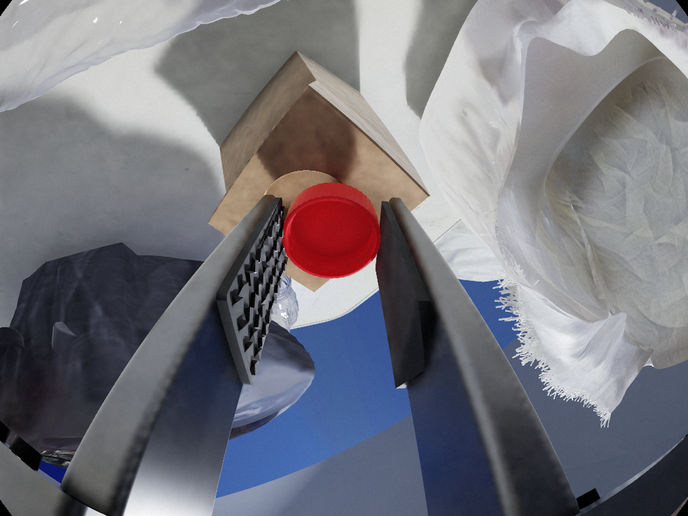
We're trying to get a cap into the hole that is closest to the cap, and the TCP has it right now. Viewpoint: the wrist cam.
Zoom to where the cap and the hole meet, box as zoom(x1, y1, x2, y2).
zoom(200, 80, 470, 350)
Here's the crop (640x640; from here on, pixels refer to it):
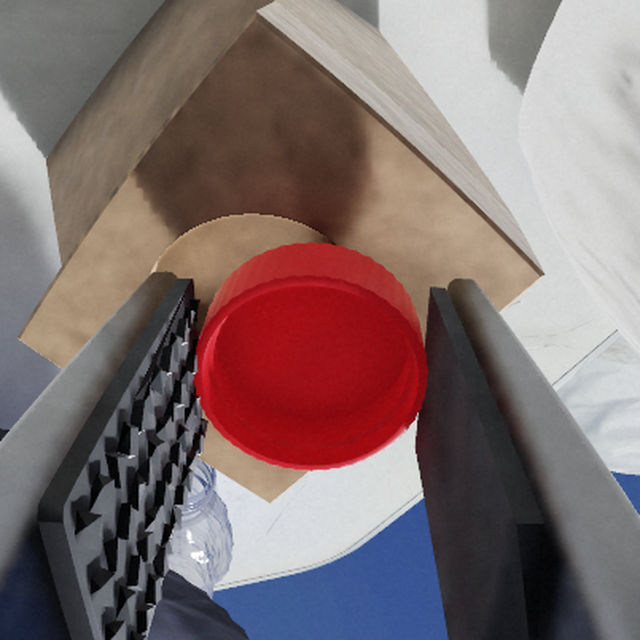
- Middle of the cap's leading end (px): (312, 337)
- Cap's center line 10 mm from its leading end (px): (310, 377)
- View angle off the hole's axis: 31 deg

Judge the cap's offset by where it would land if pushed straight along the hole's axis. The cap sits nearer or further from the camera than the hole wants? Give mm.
Nearer, 3 mm.

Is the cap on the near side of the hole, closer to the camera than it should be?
Yes
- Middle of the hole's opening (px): (256, 323)

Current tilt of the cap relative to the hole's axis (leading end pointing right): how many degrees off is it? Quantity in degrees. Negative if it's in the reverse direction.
-1
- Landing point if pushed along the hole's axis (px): (315, 313)

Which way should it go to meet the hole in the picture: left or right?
Left

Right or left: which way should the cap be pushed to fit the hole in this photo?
It should be pushed to the left.

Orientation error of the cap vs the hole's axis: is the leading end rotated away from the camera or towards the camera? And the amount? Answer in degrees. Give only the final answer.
1 deg away

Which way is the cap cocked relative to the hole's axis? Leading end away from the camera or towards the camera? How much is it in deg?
1 deg away
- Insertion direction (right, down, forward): [0.02, -0.62, 0.78]
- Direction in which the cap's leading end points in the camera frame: [0.00, -0.61, 0.79]
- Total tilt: 1 deg
